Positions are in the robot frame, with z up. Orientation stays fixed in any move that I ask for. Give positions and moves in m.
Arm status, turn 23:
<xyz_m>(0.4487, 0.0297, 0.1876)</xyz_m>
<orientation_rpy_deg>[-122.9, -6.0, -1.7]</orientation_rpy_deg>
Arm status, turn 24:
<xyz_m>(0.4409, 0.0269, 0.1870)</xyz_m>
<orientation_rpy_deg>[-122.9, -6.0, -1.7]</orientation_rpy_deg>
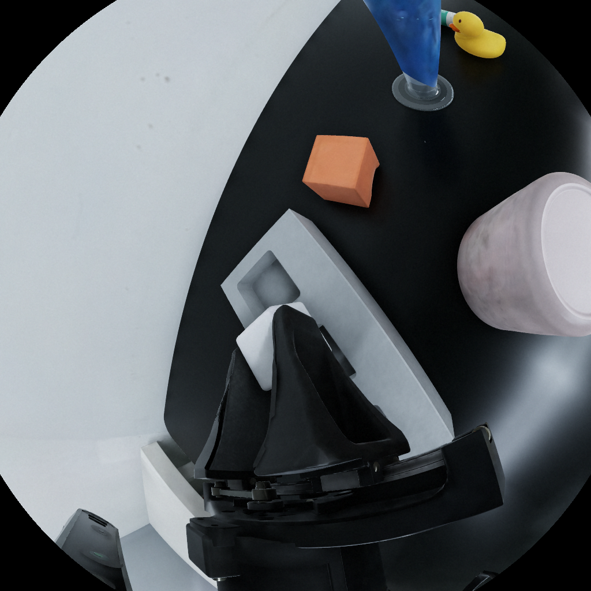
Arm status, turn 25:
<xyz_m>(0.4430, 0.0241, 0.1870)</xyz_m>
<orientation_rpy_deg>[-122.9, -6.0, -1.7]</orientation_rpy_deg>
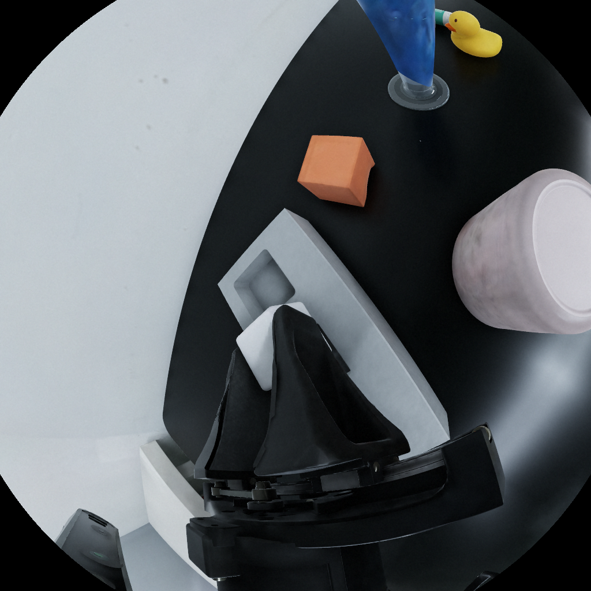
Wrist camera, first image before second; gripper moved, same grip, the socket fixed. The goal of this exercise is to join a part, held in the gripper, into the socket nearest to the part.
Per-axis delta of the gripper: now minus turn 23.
(-0.0057, -0.0056, -0.0006)

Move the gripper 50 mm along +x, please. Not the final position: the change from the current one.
(0.0500, 0.0000, 0.0000)
